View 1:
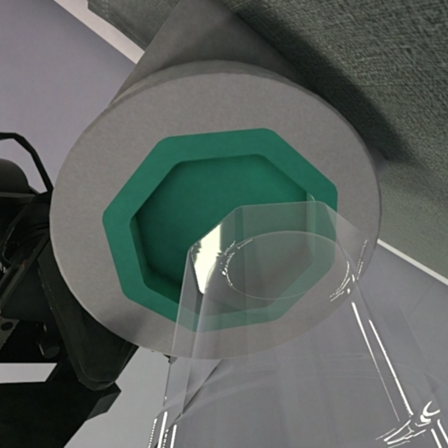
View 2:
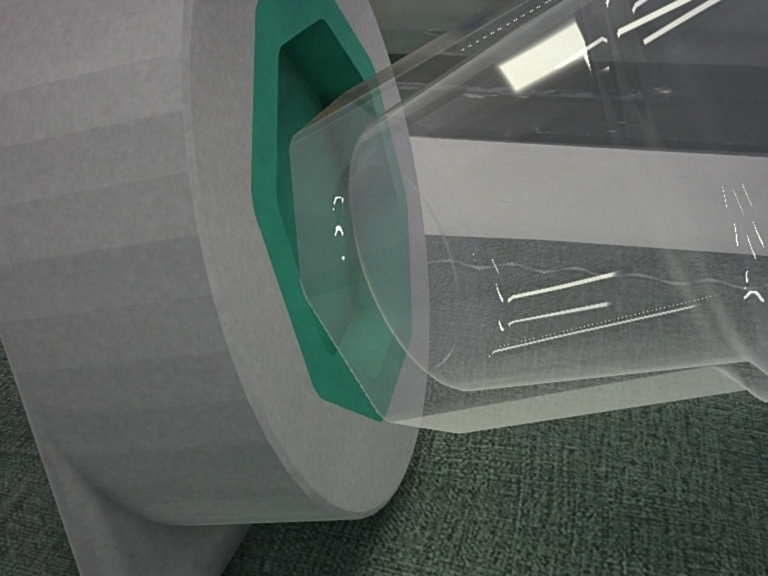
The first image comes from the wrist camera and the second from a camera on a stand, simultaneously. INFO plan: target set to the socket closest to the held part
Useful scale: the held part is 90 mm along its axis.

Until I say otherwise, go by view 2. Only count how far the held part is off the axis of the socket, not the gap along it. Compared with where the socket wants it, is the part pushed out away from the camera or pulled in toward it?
Pulled in
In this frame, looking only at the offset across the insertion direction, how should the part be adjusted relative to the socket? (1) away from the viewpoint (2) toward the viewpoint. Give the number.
1
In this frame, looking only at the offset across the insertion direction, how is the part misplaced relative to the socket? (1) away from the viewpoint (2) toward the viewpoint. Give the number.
2
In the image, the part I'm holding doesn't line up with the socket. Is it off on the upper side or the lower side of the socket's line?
lower
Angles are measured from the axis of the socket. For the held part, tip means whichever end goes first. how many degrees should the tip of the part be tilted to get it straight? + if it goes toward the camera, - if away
+13°
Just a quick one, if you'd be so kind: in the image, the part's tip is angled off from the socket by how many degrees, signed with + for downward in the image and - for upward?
+11°
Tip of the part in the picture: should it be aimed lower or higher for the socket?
higher
